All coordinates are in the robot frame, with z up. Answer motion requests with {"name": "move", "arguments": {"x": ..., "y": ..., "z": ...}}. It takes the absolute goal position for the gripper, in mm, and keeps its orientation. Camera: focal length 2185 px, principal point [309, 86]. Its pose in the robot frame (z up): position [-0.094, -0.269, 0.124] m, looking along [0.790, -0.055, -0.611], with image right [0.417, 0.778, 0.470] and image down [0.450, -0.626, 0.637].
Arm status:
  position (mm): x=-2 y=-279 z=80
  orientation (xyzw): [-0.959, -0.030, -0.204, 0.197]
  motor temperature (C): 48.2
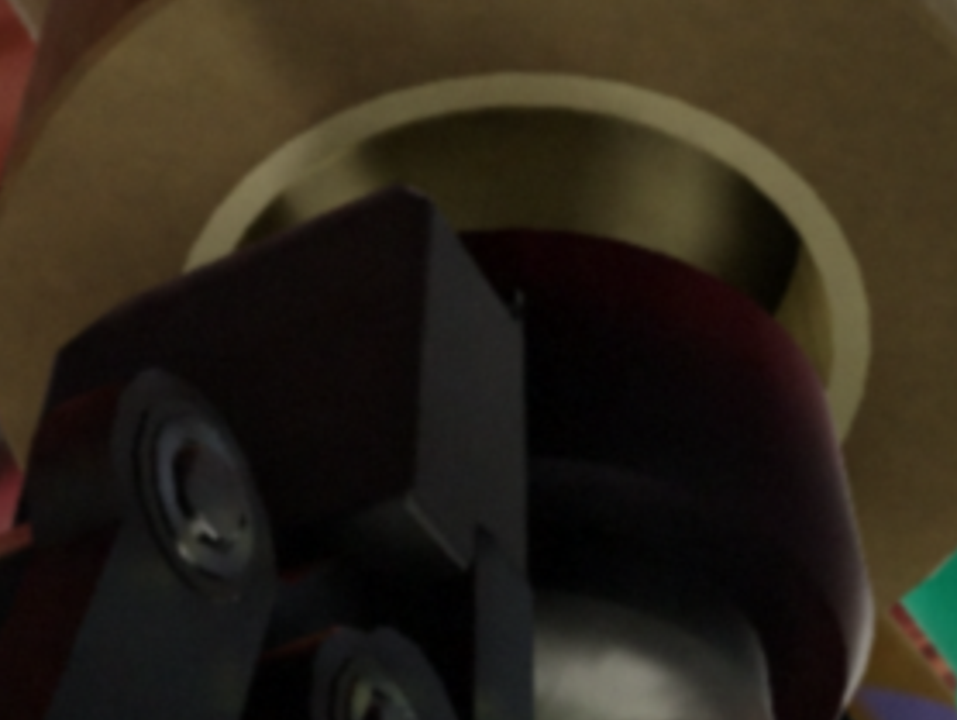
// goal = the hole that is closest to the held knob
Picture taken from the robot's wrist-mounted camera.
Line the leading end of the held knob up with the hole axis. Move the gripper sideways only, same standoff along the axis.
{"name": "move", "arguments": {"x": -2, "y": -279, "z": 80}}
